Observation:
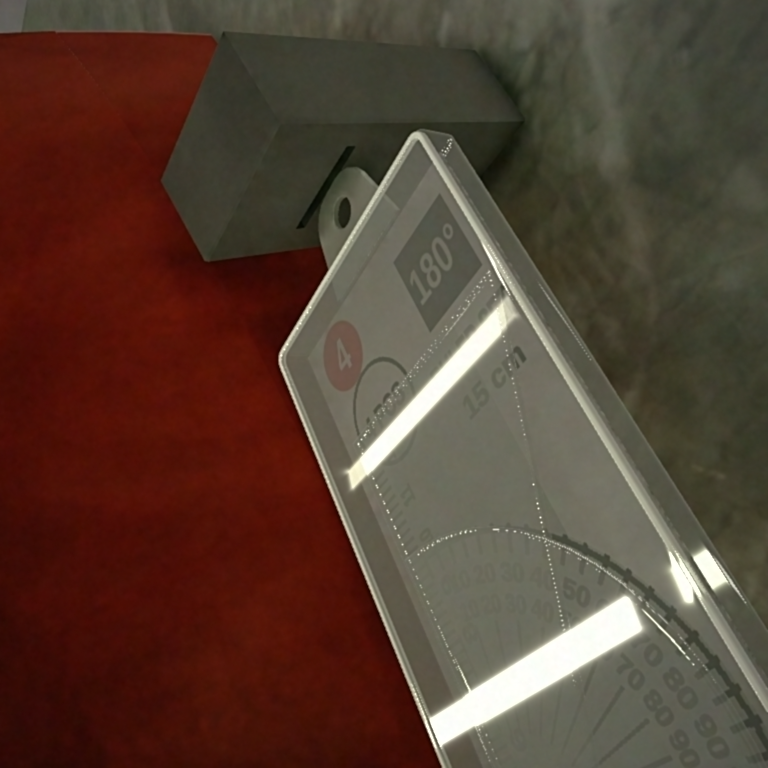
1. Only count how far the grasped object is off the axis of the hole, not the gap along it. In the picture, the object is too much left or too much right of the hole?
Too much right
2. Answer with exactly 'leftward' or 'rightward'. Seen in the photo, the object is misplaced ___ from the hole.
rightward
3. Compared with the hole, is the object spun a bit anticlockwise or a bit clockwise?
clockwise
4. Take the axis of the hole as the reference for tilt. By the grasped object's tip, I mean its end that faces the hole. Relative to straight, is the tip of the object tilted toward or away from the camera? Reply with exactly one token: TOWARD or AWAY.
AWAY
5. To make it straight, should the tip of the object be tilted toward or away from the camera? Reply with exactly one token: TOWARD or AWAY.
TOWARD
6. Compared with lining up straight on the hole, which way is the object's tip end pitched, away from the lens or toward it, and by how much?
Away from the lens, 12°
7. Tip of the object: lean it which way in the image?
Left
